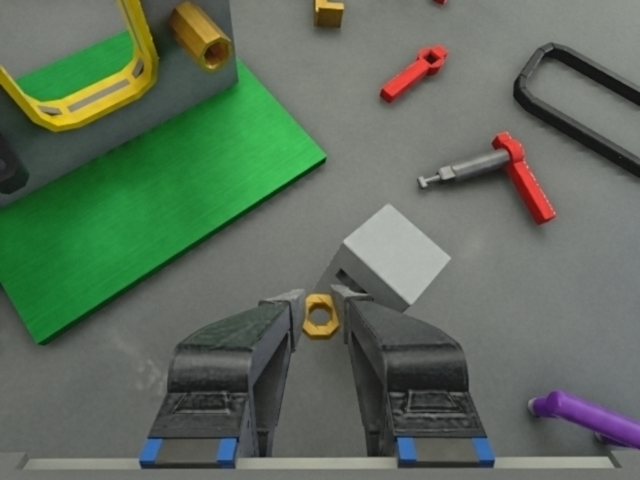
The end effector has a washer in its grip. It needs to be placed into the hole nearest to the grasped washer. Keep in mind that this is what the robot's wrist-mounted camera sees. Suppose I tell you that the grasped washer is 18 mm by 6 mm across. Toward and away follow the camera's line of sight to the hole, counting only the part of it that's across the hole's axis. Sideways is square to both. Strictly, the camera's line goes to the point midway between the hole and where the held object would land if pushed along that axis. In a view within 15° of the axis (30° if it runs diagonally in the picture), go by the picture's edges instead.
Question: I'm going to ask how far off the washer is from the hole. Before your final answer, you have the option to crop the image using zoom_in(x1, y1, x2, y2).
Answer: zoom_in(310, 240, 410, 340)
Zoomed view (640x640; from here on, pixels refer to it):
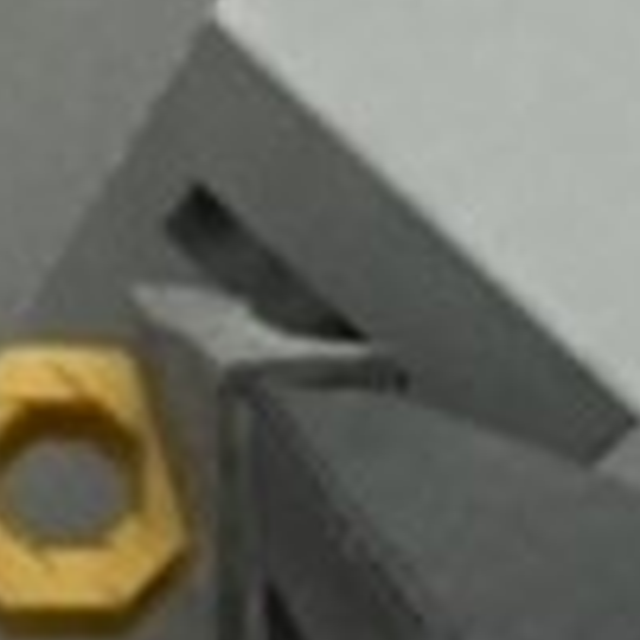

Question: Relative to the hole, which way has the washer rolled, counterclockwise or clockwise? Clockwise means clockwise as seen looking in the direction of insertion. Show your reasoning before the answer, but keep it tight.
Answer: Across its leading end, its midline runs from [100, 350] to [215, 451]
Matched to the hole, that would run from [101, 343] to [213, 456]
So it's rolled about 12° counterclockwise
=> counterclockwise

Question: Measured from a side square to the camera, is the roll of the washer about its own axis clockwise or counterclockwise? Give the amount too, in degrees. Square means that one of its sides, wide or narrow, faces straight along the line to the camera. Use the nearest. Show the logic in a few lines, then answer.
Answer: Across its leading end, its midline runs from [100, 350] to [215, 451]
Square to the camera, that would run from [103, 342] to [212, 458]
So it's rolled about 17° counterclockwise
=> 17 deg counterclockwise

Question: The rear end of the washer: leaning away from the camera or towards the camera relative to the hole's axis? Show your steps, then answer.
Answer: Leading end at [157, 400]
10 mm back along its center line: [51, 501]
If it were straight, that would be at [61, 492]
The difference has a component of 17.6 px away from the camera
At about 7.66 px/mm, that's 17.6 / 7.66 = 2.3 mm
Its rear end leans asin(2.3 / 10) = 13° that way, so its leading end points towards the camera
=> away

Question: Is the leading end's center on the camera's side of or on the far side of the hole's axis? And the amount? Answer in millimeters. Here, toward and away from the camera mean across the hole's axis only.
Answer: 3.2 mm to the far side

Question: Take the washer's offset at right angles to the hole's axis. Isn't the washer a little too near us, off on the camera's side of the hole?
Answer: No

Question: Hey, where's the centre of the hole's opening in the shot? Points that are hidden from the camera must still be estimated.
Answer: [281, 302]

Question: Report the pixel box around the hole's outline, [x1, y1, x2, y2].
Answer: [159, 176, 410, 427]

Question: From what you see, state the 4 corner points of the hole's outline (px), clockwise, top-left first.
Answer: [195, 176], [410, 379], [366, 427], [159, 229]

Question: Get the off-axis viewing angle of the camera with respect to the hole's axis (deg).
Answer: 54

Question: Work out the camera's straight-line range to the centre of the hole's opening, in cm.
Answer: 17.9 cm

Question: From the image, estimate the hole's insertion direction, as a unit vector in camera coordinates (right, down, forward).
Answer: [0.63, -0.50, 0.59]

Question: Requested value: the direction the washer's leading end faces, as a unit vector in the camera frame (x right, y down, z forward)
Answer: [0.70, -0.60, 0.39]

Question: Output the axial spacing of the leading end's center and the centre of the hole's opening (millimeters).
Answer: 10.5

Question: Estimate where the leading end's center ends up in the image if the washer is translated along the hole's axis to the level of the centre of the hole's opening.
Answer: [251, 310]

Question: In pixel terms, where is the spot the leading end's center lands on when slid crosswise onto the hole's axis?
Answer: [187, 393]
